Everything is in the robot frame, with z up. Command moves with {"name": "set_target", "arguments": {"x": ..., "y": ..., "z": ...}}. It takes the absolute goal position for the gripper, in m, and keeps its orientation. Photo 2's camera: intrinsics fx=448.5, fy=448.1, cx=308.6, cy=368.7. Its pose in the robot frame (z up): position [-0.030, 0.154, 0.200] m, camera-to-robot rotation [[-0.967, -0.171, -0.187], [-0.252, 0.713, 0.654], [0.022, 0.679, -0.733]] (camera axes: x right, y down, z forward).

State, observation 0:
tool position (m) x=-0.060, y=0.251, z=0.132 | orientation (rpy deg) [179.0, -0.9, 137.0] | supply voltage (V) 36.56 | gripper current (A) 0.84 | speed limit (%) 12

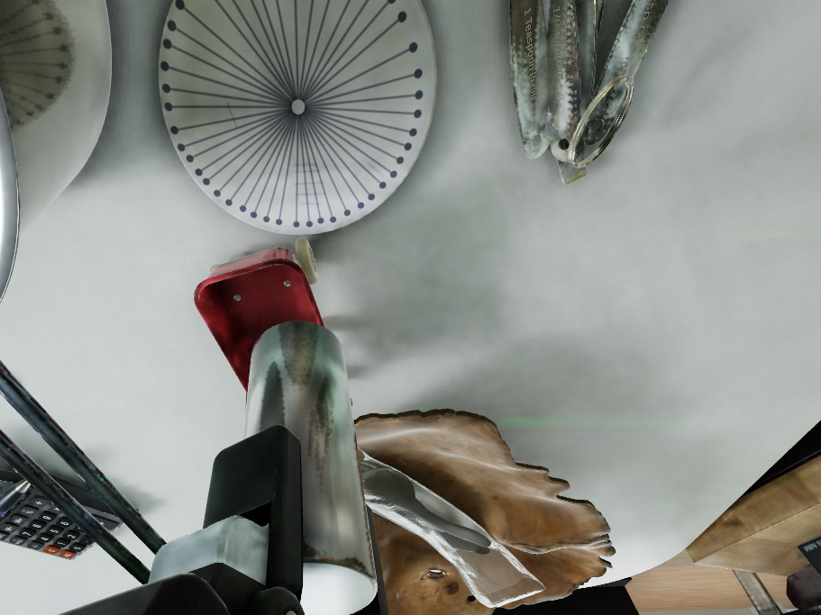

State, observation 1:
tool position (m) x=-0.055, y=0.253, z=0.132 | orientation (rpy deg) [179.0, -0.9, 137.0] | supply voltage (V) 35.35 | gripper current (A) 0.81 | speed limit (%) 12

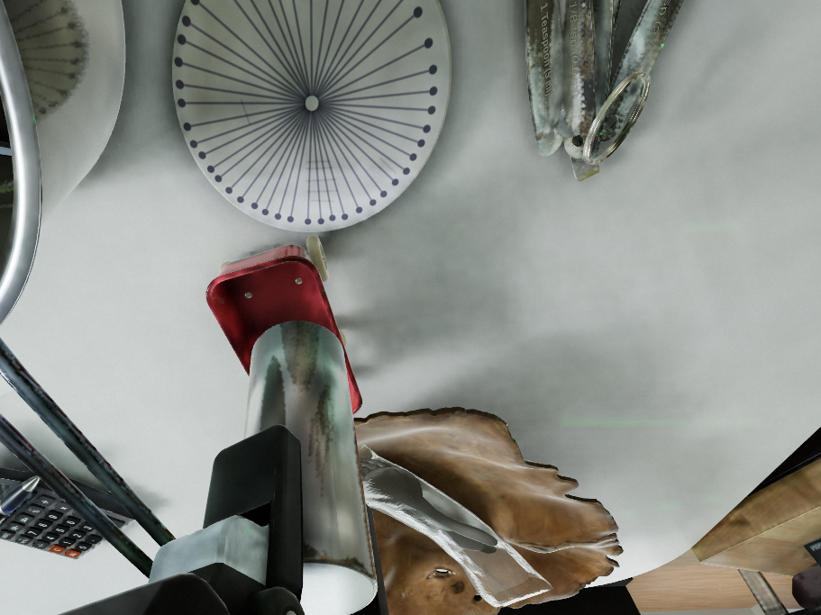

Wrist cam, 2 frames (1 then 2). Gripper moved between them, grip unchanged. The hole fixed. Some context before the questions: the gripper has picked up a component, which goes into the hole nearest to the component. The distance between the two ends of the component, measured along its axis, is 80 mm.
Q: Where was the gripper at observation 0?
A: x=-0.060, y=0.251, z=0.132

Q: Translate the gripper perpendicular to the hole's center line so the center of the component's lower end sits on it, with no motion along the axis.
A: {"name": "set_target", "arguments": {"x": -0.061, "y": 0.286, "z": 0.132}}

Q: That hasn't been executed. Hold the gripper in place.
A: {"name": "set_target", "arguments": {"x": -0.055, "y": 0.253, "z": 0.132}}
